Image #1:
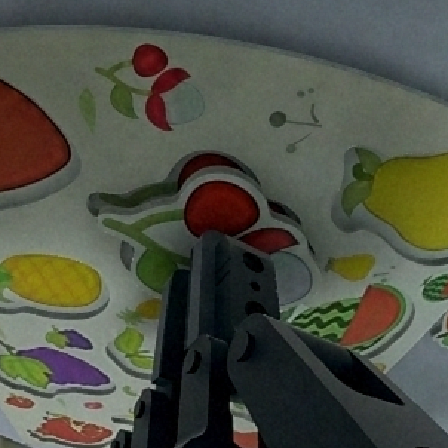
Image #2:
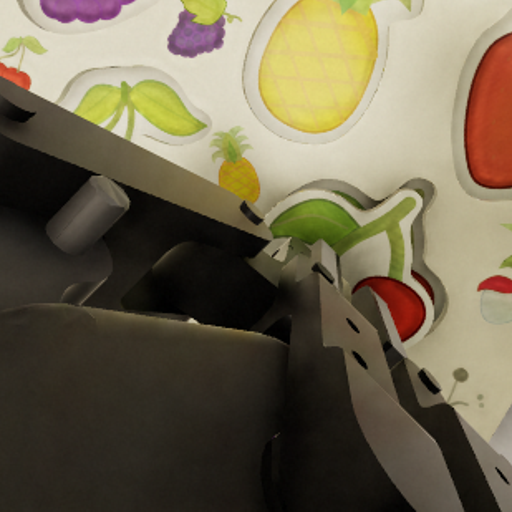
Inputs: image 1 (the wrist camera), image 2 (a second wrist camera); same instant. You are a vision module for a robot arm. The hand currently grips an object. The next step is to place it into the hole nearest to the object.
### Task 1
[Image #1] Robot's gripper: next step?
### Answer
Move the object 2.4 mm left and 3.4 mm to the near side. Then guide it straight in.
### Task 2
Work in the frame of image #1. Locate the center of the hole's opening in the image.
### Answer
(209,244)
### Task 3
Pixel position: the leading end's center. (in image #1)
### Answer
(216,254)
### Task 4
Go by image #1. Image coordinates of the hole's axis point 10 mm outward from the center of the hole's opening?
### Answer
(208,267)
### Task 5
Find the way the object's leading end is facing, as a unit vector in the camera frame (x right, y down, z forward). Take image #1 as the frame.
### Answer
[-0.01, -0.80, 0.60]
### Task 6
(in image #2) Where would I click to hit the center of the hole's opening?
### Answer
(330,278)
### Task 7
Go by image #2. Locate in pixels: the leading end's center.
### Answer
(317,284)
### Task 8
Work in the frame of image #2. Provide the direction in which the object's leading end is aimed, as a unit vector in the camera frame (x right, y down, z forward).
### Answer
[0.12, -0.14, 0.98]
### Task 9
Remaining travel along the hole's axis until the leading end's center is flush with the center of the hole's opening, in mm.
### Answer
1.2 mm
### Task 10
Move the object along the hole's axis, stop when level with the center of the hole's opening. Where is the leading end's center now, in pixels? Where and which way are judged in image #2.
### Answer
(317,283)
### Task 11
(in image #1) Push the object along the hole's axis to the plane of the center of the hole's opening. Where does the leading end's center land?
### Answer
(216,252)
